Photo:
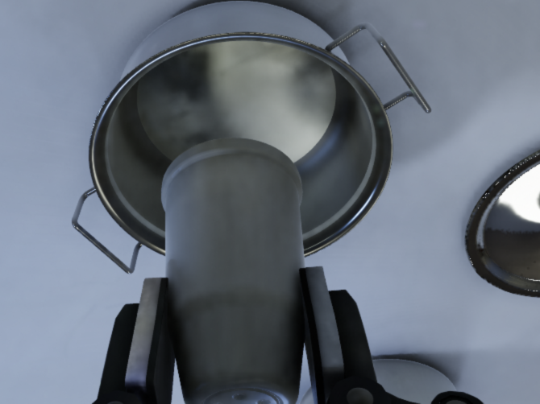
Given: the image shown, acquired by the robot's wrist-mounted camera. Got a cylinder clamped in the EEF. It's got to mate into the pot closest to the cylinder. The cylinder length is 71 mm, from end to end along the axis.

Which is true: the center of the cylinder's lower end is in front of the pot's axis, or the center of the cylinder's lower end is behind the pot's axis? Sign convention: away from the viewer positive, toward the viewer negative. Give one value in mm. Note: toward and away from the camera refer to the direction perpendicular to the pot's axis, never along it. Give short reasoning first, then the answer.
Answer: Leading end at [231, 186], pot at [240, 167]
Gap along the axis ≈ 3.5 mm
Pushed straight in, it lands at [231, 179]
Its miss has a component of 11.9 px away from the viewer
Scale that way ≈ 2.31 px/mm
Offset = 11.9 / 2.31 = 5.2 mm
Answer: 5.2
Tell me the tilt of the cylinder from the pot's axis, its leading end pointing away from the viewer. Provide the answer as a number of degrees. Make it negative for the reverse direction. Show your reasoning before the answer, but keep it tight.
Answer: Leading end at [231, 186]
50 mm back along its center line: [237, 325]
If it were straight, that would be at [237, 314]
The difference has a component of 12.1 px away from the viewer
At about 2.42 px/mm, that's 12.1 / 2.42 = 5.0 mm
Its rear end leans asin(5.0 / 50) = 6° that way, so its leading end points toward the viewer
Answer: -6
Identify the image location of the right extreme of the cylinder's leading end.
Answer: [300, 183]
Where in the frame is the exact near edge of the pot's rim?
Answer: [234, 39]
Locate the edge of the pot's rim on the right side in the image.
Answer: [386, 159]
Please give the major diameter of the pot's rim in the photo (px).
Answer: 290
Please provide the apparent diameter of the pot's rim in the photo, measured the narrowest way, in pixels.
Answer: 225
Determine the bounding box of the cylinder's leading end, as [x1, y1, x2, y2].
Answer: [162, 135, 300, 230]
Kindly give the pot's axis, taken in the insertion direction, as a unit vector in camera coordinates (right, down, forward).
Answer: [-0.01, -0.54, 0.84]
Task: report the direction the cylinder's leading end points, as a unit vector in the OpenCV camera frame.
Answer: [-0.02, -0.62, 0.78]
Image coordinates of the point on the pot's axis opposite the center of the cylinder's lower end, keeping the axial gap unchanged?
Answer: [241, 174]
